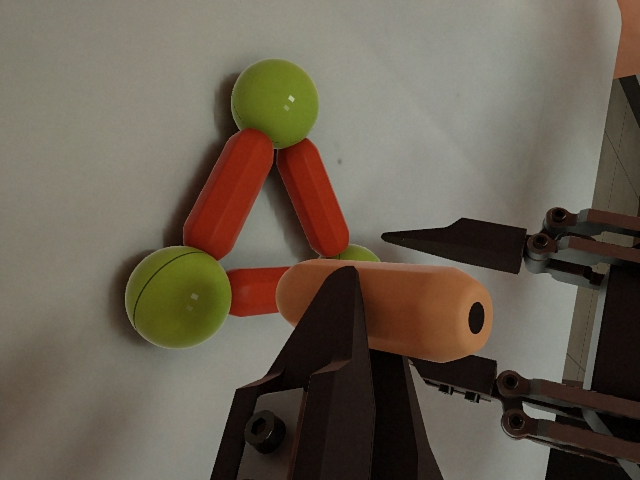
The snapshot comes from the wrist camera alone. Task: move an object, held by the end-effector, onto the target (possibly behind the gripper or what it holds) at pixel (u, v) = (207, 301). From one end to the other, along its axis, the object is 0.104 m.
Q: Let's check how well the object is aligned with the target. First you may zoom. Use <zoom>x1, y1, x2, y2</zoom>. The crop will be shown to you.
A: <zoom>150, 180, 330, 360</zoom>
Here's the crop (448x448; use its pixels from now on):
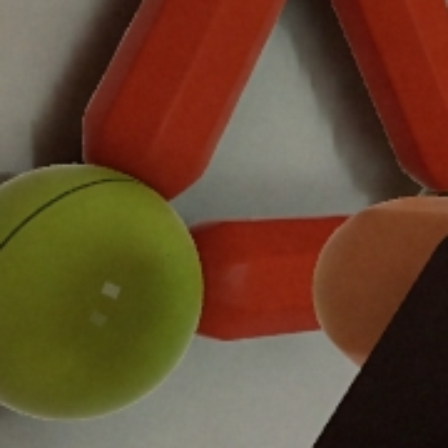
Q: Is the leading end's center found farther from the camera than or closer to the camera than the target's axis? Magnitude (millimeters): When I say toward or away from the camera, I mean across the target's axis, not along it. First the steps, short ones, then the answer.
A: Leading end at x=203, y=262, target at x=142, y=301
Gap along the axis ≈ 16.3 mm
Pushed straight on, it lands at x=128, y=255
Its miss has a component of 20.8 px closer to the camera
Scale that way ≈ 6.87 px/mm
Offset = 20.8 / 6.87 = 3.0 mm
Answer: closer, 3.0 mm
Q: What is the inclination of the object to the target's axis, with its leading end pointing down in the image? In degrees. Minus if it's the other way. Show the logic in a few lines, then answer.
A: Leading end at x=203, y=262
30 mm back along its center line: x=380, y=286
If it were straight, that would be at x=377, y=280
The difference has a component of 5.7 px down in the image
At about 10.07 px/mm, that's 5.7 / 10.07 = 0.6 mm
Its back end leans asin(0.6 / 30) = 1° that way, so its leading end points up in the image
Answer: -1
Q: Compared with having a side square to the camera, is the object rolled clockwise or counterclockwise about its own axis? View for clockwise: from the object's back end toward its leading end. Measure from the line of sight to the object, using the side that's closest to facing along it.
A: counterclockwise
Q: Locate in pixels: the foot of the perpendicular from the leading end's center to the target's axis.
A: x=218, y=312
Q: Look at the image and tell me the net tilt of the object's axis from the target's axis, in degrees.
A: 1 degree
